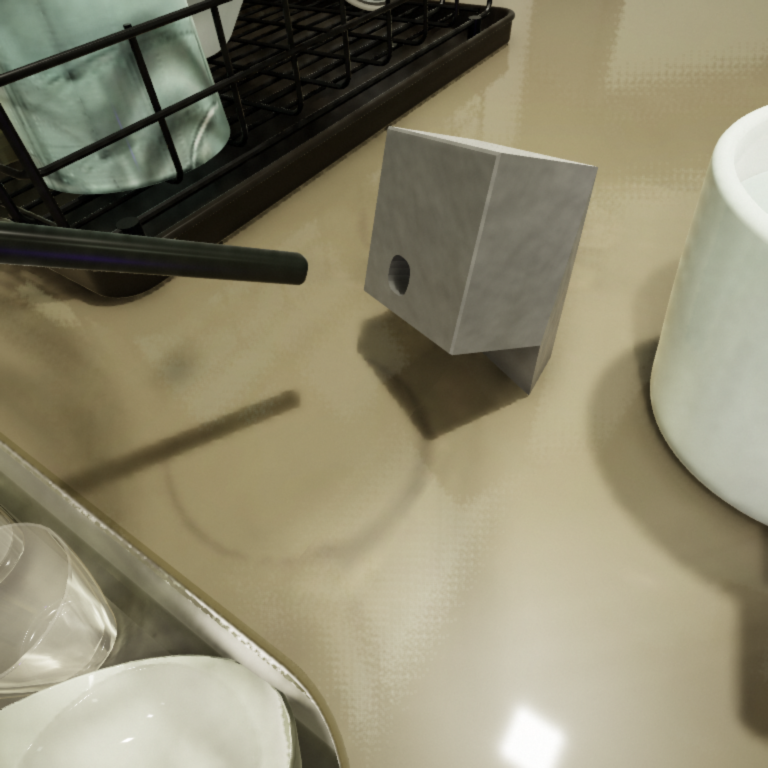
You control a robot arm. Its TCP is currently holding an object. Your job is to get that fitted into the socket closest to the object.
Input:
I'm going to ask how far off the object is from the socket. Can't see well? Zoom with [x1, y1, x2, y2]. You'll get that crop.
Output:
[190, 130, 450, 390]
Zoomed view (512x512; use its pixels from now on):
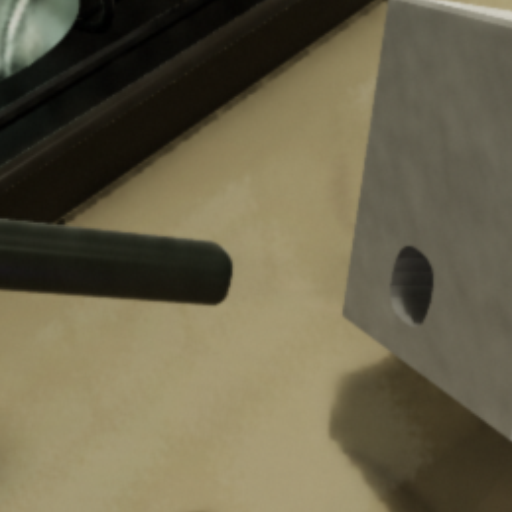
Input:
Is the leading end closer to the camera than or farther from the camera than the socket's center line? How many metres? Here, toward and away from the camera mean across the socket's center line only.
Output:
farther, 0.0038 m
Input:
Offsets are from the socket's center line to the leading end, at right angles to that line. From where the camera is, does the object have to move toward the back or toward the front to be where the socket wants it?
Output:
front
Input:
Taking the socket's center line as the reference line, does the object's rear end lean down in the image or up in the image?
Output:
up
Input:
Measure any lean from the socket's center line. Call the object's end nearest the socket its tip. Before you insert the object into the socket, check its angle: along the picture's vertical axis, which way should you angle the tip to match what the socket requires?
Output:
Up
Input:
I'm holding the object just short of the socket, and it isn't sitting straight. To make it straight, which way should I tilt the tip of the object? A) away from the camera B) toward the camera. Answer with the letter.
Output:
B
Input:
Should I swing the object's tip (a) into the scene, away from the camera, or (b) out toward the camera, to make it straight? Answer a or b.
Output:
b
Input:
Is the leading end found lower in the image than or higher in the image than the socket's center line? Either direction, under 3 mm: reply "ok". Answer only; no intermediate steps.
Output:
ok
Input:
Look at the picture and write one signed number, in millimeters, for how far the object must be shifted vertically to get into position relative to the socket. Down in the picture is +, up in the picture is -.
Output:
+1.7 mm
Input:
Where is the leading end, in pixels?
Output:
(223, 274)
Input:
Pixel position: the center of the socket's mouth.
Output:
(411, 286)
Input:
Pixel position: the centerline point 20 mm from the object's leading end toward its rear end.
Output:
(68, 260)
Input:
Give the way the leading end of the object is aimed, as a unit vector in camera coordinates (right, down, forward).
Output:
[0.82, -0.04, 0.57]
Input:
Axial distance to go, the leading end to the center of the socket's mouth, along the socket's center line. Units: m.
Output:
0.0262 m
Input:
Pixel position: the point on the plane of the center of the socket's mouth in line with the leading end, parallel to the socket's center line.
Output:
(396, 273)
